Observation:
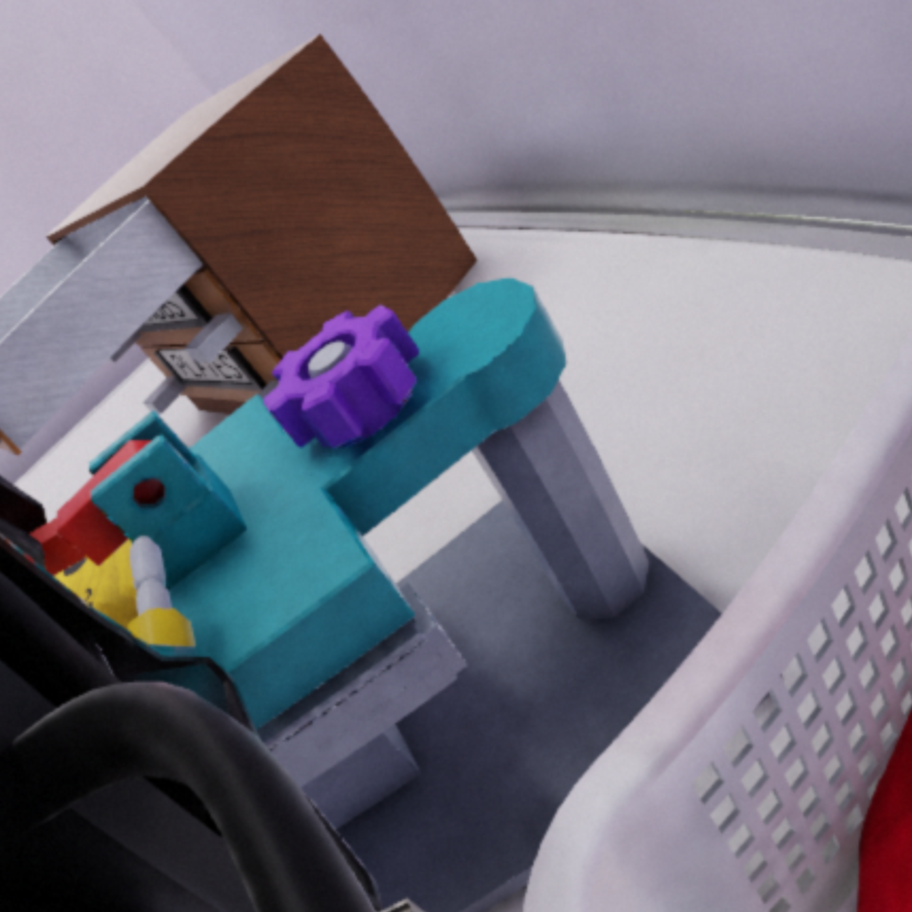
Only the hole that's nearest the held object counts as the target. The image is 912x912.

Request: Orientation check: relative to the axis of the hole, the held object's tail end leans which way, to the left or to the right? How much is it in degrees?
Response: 0°
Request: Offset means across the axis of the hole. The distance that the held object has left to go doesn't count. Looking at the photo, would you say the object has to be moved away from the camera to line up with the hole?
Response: No
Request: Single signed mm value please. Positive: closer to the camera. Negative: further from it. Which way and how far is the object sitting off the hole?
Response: -4.7
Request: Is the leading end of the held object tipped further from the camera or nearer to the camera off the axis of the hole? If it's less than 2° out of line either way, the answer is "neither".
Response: nearer
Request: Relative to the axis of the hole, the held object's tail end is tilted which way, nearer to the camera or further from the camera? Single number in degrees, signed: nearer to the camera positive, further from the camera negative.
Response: -10
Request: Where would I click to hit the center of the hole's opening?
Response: [150, 495]
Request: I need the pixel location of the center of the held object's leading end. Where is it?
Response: [143, 543]
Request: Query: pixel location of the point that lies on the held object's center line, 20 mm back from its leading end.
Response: [151, 591]
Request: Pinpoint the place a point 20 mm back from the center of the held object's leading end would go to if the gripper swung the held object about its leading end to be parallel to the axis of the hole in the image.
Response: [149, 581]
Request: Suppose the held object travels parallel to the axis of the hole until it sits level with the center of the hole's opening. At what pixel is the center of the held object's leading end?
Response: [138, 512]
